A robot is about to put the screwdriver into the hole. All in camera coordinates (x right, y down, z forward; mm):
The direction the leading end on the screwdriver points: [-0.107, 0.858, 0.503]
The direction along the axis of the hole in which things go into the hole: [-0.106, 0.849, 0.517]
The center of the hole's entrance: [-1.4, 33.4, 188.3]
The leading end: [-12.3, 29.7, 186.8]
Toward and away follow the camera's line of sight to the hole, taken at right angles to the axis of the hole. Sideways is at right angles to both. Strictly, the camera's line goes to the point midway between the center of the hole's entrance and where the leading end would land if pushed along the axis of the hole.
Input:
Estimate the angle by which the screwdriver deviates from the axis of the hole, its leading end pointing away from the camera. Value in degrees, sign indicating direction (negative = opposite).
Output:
-1.0
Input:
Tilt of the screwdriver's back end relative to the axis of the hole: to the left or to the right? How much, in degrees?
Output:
0.0 degrees
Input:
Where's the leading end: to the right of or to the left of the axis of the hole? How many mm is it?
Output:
left, 11.3 mm
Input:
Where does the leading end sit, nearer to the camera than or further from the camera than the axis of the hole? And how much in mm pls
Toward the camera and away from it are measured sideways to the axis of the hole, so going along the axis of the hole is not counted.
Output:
further, 0.2 mm
